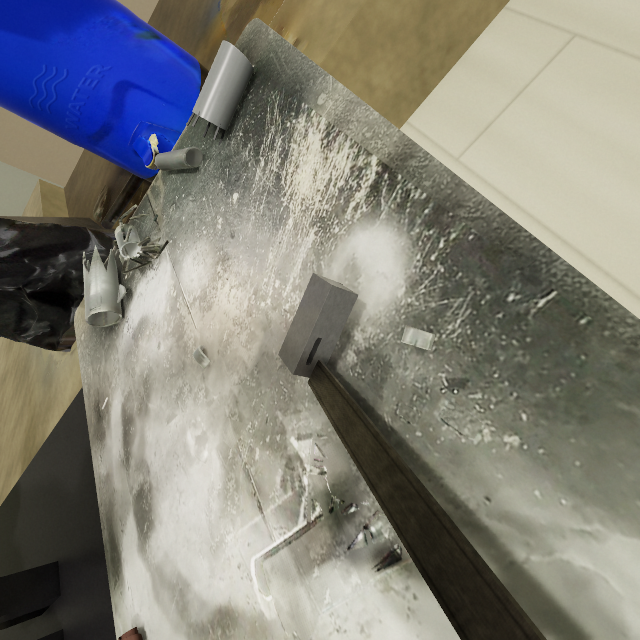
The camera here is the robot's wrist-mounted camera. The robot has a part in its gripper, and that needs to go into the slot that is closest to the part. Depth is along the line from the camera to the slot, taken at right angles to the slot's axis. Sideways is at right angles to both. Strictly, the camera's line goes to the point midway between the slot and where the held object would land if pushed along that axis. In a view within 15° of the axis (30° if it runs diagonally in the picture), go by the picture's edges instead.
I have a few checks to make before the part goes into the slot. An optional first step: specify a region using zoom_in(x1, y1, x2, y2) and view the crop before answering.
zoom_in(270, 310, 380, 420)
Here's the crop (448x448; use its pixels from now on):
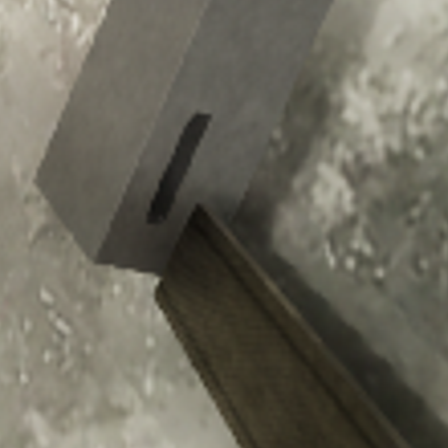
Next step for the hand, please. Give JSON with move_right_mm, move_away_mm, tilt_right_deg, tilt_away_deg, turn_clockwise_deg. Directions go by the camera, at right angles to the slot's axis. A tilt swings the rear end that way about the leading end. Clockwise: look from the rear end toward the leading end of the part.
{"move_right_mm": 8.0, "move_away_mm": -10.4, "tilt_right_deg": 3, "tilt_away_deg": 1, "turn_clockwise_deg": 0}
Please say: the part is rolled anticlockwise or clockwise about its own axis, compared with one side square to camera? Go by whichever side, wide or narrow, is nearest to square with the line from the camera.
anticlockwise
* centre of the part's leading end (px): x=179, y=251
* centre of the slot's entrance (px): x=177, y=168
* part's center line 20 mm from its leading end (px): x=228, y=322
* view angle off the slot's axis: 36°
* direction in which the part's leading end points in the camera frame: [-0.36, -0.39, 0.85]
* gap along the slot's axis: 0.24 cm
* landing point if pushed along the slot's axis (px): x=173, y=243
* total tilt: 3°
